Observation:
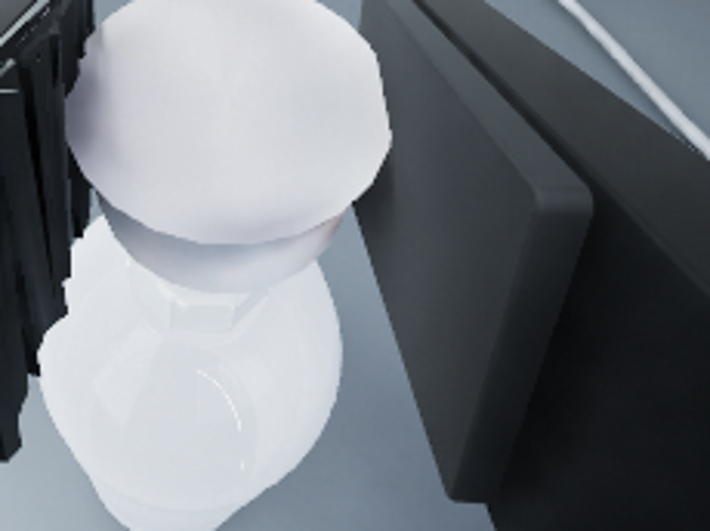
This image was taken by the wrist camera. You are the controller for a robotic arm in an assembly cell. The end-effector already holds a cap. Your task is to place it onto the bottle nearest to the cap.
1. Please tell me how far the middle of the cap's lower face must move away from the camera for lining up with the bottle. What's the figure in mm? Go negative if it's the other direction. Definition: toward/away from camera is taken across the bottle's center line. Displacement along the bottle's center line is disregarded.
5.4
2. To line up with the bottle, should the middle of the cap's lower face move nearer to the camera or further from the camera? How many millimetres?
5.4 mm further
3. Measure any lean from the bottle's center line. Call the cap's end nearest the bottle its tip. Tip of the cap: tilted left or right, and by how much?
Right by 3°
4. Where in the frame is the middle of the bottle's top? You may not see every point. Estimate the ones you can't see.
(205, 232)
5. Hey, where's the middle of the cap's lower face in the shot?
(221, 170)
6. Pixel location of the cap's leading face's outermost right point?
(348, 189)
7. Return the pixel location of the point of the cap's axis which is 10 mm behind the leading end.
(224, 125)
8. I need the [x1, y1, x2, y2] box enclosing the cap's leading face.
[96, 74, 348, 294]
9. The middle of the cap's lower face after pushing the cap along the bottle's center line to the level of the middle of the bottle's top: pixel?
(205, 263)
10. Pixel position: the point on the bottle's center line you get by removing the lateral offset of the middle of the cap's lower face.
(220, 134)
